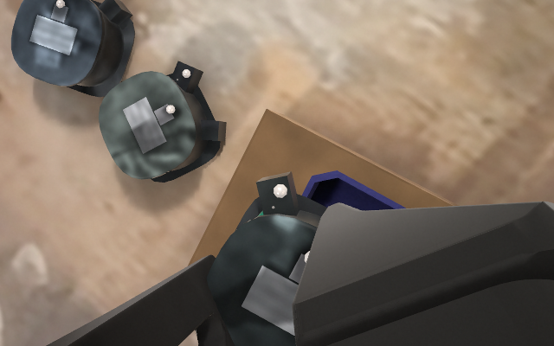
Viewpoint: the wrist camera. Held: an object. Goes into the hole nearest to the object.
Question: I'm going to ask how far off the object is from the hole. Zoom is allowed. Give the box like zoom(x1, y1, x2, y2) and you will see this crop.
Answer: zoom(200, 46, 500, 346)
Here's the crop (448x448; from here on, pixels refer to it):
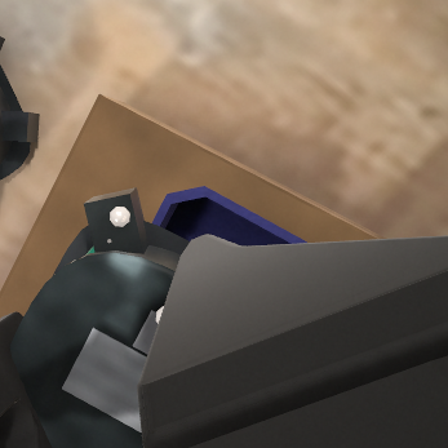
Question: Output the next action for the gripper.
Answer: Tilt the object's tail end 4° left and 4° up in the image, pivoting on its leading end. Shift the object 7.1 mm right and 4.0 mm down in the image. Then push it straight in.
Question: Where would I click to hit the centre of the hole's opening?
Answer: (218, 311)
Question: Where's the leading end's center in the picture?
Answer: (154, 330)
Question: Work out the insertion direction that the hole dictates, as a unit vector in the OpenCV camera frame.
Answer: [0.21, -0.04, 0.98]
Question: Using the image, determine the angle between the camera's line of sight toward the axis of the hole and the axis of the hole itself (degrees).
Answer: 12°
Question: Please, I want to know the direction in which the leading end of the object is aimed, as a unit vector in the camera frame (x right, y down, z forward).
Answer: [0.15, -0.11, 0.98]
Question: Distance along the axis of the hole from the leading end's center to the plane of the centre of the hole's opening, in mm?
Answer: Can't tell exactly from nearly end-on: probably 26 to 43 mm. A look from the side would help.
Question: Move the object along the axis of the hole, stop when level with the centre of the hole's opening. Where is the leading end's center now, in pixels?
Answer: (183, 290)
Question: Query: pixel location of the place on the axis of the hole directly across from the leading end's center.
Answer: (199, 357)
